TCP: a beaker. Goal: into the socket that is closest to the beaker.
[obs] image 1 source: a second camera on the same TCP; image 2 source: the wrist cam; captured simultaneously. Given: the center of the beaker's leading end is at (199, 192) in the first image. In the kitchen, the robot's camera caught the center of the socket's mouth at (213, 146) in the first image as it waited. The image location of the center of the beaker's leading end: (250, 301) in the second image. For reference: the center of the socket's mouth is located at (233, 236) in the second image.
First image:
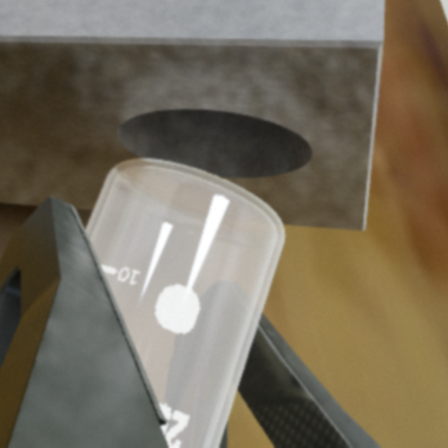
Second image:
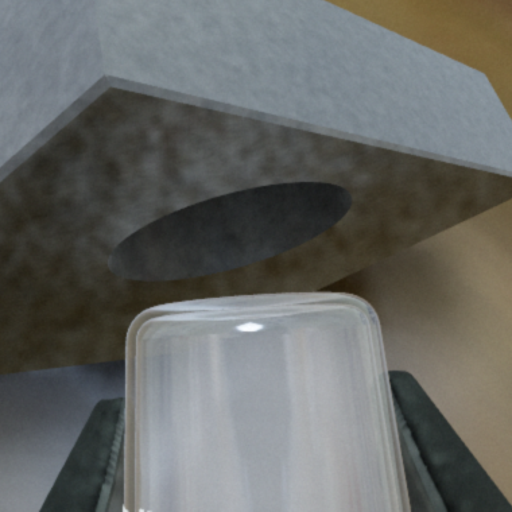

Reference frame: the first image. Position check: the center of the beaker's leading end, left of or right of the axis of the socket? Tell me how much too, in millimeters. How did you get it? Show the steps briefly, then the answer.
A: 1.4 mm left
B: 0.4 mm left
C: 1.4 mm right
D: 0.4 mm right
Leading end at (199, 192), socket at (213, 146)
Gap along the axis ≈ 7.8 mm
Pushed straight in, it lands at (204, 150)
Its miss has a component of 8.0 px left
Scale that way ≈ 5.73 px/mm
Offset = 8.0 / 5.73 = 1.4 mm
Final answer: A

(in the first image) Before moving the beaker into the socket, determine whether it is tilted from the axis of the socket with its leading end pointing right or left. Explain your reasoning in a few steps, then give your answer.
Leading end at (199, 192)
20 mm back along its center line: (160, 302)
If it were straight, that would be at (186, 309)
The difference has a component of 27.1 px left
At about 6.07 px/mm, that's 27.1 / 6.07 = 4.5 mm
Its rear end leans asin(4.5 / 20) = 13° that way, so its leading end points right
Final answer: Right

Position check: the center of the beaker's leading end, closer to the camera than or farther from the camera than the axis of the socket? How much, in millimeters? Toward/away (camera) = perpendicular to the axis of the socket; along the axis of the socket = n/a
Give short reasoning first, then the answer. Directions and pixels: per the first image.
The first image: leading end at (199, 192), socket at (213, 146)
The second image: leading end at (250, 301), socket at (233, 236)
Let g be the gap along the axis, d the offset away from the first image's camera, and s the offset to the right in the first image
s ≈ -1.4 mm
In the first image it looks 8.2 mm out along the axis: 0.94 g + 0.34 d = 8.2
In the second image it looks 0.1 mm across the axis (right is positive): 0.52 d + 0.86 s = 0.1
Solving: g = 7.8 mm, d = 2.5 mm
Final answer: 2.5 mm farther

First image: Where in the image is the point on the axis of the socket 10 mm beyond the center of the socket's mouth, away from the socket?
(207, 202)

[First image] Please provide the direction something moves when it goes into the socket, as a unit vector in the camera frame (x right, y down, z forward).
[0.14, -0.92, 0.36]

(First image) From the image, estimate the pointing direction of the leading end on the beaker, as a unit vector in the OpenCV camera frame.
[0.36, -0.88, 0.32]

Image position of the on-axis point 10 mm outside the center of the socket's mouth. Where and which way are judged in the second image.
(253, 316)

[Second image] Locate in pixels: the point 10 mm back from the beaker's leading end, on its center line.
(257, 391)

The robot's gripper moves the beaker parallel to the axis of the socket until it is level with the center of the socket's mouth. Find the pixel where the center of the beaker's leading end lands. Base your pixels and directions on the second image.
(235, 242)
